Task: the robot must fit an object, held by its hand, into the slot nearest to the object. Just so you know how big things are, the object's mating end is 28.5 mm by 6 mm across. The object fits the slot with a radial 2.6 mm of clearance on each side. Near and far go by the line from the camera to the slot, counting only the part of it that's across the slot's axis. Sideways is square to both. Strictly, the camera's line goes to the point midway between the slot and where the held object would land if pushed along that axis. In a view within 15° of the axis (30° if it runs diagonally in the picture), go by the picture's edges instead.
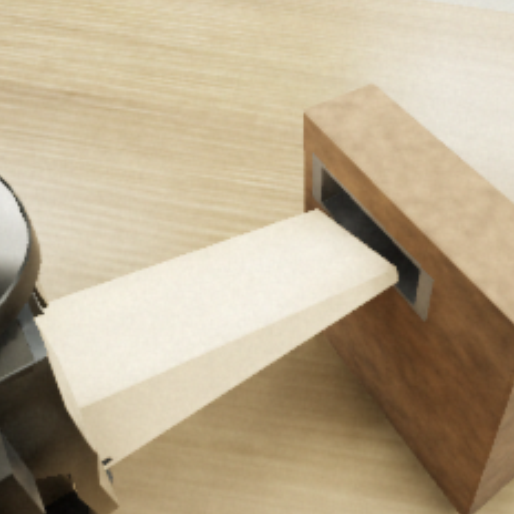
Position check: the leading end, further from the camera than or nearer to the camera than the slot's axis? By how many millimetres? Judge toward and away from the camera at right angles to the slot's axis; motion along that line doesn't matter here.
4.8 mm further

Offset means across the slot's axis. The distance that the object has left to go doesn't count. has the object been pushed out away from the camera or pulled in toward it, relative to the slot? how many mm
pushed out away from the camera, 4.8 mm

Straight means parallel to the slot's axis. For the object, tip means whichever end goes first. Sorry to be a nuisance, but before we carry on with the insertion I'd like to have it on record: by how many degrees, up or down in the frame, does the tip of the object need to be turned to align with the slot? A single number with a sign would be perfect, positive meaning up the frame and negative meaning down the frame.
+2°

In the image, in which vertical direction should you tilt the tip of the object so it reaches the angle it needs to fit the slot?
Up

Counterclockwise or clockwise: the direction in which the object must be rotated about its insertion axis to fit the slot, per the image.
clockwise

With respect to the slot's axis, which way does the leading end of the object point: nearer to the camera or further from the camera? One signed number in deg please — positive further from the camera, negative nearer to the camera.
2

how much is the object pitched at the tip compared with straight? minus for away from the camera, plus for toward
-2°

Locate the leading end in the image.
[357, 241]

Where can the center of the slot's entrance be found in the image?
[366, 232]

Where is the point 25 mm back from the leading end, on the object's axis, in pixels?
[249, 293]

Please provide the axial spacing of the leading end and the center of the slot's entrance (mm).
0.6

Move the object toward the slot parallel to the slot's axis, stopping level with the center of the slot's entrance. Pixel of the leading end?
[359, 240]

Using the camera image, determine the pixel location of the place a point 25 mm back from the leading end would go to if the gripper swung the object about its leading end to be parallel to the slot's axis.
[250, 298]
